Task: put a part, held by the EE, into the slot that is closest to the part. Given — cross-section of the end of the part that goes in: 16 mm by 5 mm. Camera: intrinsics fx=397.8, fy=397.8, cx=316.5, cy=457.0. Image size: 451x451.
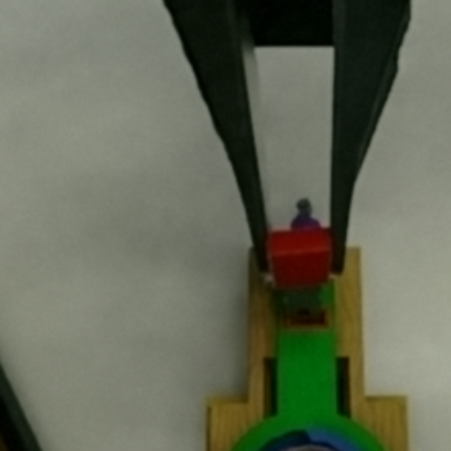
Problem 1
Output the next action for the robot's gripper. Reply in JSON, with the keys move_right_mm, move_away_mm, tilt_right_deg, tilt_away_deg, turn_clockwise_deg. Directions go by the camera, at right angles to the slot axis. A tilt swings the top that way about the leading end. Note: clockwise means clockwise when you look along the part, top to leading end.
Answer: {"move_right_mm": 0.9, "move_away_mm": -0.1, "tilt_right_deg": 1, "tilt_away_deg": -2, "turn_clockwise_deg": 5}

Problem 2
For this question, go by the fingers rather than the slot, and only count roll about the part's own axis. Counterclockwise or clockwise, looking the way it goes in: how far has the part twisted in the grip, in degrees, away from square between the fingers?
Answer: counterclockwise, 5 degrees

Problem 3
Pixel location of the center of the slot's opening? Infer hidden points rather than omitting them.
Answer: [305, 318]

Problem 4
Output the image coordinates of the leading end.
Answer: [303, 315]

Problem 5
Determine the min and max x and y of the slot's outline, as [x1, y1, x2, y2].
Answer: [287, 311, 324, 324]

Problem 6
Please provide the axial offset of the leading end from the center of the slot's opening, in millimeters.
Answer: 2.2 mm

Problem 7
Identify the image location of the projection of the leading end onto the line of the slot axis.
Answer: [305, 316]
